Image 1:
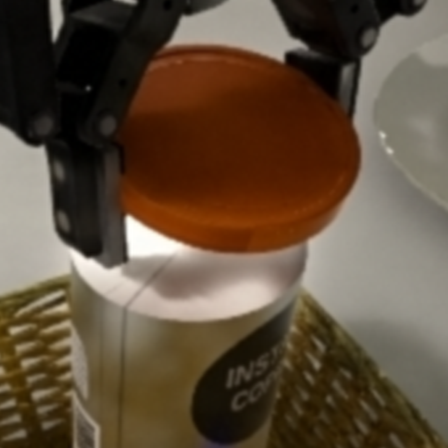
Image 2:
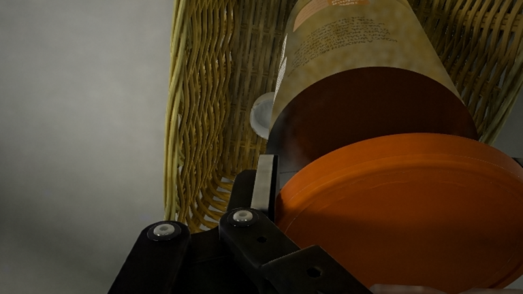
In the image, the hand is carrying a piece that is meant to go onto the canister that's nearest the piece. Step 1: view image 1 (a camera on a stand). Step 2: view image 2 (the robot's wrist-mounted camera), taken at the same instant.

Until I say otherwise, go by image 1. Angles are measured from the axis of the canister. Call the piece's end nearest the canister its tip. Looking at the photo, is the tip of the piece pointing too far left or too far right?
It's pointing too far left.

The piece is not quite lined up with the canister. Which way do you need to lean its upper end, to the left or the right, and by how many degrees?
To the left, 10°

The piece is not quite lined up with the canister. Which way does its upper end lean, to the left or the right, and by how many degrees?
To the right, 10°

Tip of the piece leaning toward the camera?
No

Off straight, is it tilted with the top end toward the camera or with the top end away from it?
Top toward

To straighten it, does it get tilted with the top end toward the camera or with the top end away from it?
Top away

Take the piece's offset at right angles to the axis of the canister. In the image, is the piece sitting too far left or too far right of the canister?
Right

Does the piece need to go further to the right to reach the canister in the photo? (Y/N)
N

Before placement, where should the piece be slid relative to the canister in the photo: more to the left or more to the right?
It should be slid more to the left.

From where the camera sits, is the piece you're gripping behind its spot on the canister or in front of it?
Behind
